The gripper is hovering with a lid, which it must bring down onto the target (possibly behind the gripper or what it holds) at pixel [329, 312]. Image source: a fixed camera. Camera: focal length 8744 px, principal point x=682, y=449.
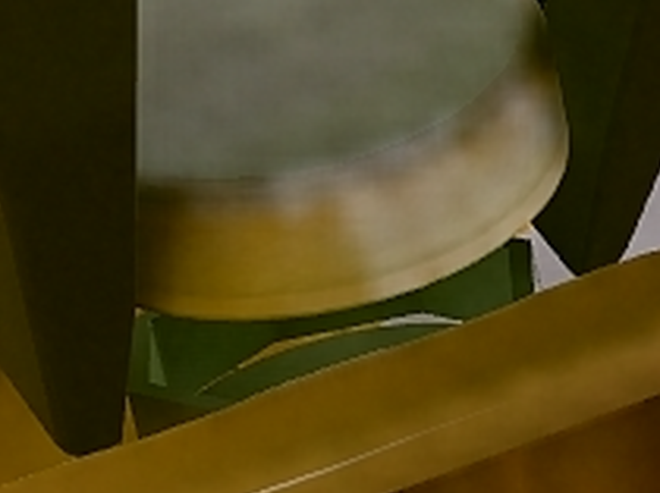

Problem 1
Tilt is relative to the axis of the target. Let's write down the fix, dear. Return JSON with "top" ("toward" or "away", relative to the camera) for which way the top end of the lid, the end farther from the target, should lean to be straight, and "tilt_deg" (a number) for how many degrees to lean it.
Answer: {"top": "away", "tilt_deg": 8}

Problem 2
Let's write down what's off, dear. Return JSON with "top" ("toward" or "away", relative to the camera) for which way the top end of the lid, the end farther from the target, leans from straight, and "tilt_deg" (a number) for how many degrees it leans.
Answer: {"top": "toward", "tilt_deg": 8}

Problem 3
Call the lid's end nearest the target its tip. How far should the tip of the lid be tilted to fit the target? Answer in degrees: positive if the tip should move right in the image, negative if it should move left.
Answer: +3°

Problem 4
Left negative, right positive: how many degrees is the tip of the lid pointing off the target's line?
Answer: -3°

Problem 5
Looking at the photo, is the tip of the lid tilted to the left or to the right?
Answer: To the left.

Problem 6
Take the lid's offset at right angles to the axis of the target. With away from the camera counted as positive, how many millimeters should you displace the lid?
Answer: 2.2 mm

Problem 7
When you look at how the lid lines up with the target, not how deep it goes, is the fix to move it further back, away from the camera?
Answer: Yes
